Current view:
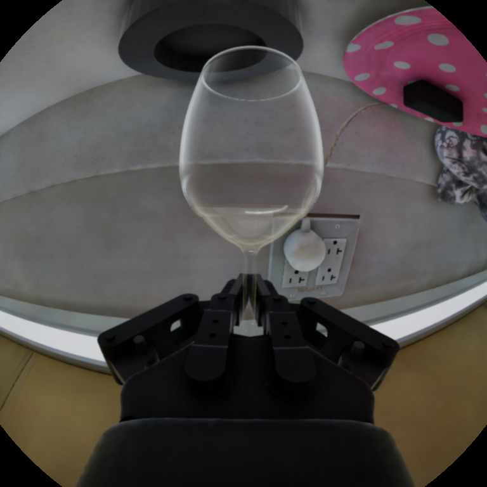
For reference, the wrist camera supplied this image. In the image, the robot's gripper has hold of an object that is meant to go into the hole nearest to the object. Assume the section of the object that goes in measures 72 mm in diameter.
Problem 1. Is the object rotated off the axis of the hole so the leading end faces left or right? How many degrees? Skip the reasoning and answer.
1° right
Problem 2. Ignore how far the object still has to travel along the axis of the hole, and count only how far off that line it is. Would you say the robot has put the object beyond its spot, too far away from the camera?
Yes
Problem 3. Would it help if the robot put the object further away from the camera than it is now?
No
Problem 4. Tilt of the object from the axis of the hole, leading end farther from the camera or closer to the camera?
farther
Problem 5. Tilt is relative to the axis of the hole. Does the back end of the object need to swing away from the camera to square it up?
Yes
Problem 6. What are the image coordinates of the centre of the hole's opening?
[210, 53]
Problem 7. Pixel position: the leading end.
[251, 77]
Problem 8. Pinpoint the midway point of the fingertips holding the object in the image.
[249, 289]
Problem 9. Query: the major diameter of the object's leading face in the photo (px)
101
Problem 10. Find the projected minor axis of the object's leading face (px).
55
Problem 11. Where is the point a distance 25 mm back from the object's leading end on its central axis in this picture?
[251, 108]
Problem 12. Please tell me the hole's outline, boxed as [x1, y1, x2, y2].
[153, 23, 267, 72]
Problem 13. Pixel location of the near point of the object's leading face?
[257, 45]
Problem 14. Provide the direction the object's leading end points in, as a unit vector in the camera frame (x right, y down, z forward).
[0.01, -0.99, -0.15]
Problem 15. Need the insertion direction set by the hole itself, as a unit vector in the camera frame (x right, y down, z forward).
[0.00, -0.92, -0.40]
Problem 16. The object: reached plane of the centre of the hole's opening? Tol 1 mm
no
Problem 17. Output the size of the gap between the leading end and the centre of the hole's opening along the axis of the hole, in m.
0.018
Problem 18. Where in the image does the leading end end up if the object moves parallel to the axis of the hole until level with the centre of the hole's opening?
[251, 56]
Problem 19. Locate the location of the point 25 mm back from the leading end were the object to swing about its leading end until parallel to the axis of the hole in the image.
[251, 111]
